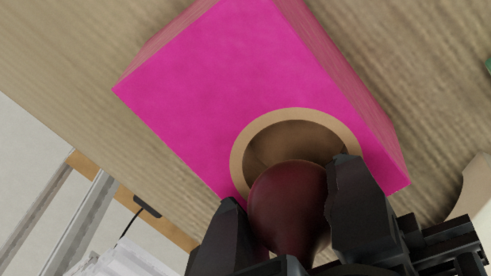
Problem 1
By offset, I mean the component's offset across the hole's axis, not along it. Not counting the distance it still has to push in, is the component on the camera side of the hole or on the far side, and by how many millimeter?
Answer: On the far side, 9 mm.
